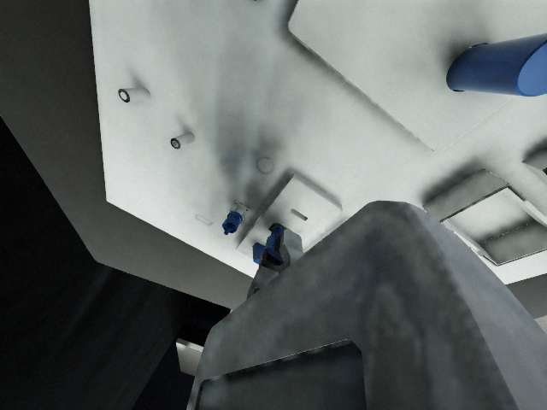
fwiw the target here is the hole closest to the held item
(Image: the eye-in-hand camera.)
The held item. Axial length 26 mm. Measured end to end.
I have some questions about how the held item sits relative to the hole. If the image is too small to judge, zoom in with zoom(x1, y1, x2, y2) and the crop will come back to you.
zoom(240, 180, 340, 280)
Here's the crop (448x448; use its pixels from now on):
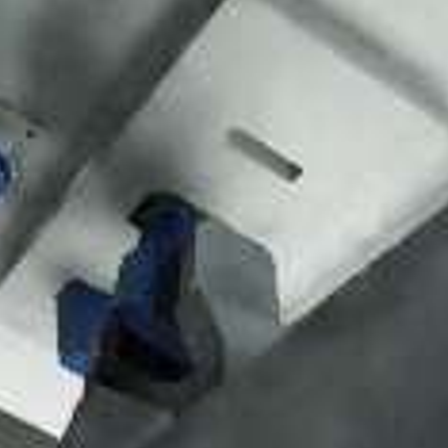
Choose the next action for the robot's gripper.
Tilt the held item's tail end 4 deg left, pivoting on its leading end. Then guide it straight in.
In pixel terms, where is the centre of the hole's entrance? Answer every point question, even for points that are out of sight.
(185, 228)
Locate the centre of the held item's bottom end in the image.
(183, 235)
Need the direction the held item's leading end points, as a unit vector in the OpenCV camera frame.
[0.14, -0.58, 0.80]
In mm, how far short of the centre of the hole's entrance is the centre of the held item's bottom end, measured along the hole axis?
2.2 mm
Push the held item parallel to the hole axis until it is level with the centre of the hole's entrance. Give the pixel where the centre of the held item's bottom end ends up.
(185, 228)
